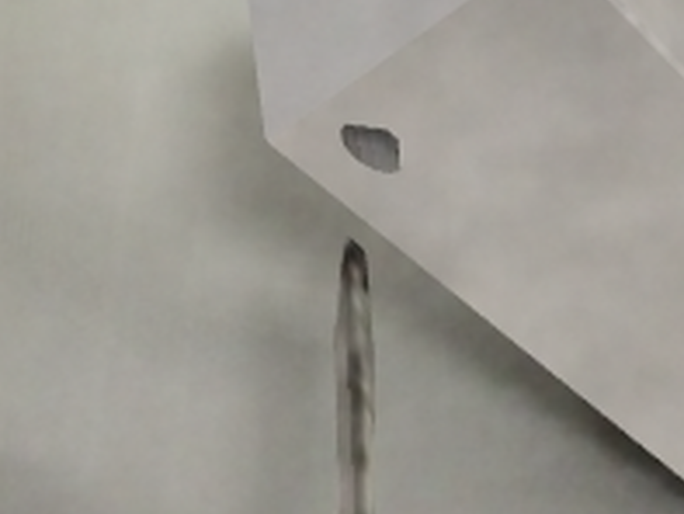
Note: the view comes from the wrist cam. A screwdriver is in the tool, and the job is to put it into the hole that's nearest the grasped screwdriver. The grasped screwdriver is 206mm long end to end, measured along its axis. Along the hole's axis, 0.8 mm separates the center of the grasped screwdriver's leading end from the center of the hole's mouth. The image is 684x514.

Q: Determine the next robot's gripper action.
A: Tilt the screwdriver's tail end 5 degrees to the right and 2 degrees away from the viewer, pivoting on its leading end. Shift the screwdriver 3.3 mm to the right and 11.4 mm toward the viewer. Then push it straight in.
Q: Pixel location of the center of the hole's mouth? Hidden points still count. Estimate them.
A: (374, 146)
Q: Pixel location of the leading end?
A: (353, 244)
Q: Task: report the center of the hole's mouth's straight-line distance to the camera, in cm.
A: 23.4 cm
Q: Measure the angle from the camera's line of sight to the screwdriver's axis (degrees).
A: 44 degrees
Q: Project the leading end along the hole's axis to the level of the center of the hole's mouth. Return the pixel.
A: (352, 238)
